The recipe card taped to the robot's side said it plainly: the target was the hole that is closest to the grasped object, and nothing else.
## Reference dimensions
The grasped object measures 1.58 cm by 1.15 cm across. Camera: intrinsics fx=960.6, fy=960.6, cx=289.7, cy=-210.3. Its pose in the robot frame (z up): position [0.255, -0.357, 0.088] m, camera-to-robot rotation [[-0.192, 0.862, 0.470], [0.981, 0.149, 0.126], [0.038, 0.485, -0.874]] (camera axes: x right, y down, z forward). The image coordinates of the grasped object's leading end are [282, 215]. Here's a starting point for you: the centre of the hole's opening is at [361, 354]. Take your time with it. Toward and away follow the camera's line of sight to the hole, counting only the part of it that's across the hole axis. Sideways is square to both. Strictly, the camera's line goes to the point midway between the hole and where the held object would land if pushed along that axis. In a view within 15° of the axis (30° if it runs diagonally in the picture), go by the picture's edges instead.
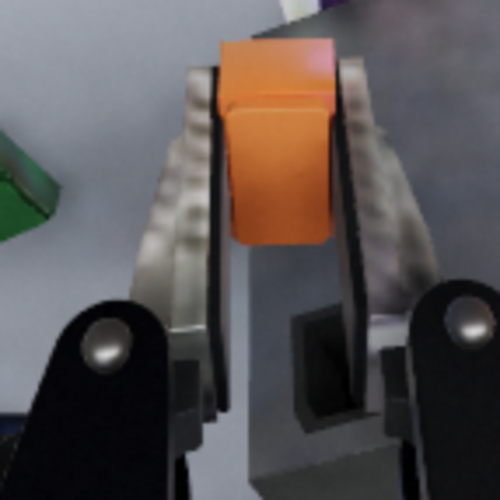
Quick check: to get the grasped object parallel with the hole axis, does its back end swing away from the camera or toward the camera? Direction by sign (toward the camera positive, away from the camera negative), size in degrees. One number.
-14

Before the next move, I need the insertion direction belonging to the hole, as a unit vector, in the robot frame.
[0.82, 0.57, 0.00]

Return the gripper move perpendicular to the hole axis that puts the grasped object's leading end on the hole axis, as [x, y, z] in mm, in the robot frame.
[1.1, -1.6, 1.5]

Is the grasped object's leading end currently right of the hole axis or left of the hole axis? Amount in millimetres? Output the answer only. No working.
2.4 mm right

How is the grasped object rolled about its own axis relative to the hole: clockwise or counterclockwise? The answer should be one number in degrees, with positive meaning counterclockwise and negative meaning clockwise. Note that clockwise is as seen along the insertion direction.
-1

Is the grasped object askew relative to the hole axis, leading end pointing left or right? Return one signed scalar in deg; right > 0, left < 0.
-19

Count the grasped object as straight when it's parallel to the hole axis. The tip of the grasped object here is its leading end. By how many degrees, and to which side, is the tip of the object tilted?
19° to the left

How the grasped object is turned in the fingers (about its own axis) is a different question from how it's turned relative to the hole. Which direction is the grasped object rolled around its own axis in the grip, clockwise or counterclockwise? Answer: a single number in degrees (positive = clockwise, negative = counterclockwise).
+2

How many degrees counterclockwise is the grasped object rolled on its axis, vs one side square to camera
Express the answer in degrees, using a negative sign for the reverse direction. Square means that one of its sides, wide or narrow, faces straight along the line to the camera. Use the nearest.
-1

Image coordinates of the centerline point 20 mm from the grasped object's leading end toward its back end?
[278, 128]

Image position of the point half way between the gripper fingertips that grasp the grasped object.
[277, 123]

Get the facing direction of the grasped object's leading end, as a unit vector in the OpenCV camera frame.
[0.02, 0.85, 0.53]

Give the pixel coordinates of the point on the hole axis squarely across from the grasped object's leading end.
[270, 227]

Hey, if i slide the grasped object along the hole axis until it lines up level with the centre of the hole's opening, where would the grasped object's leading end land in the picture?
[370, 342]
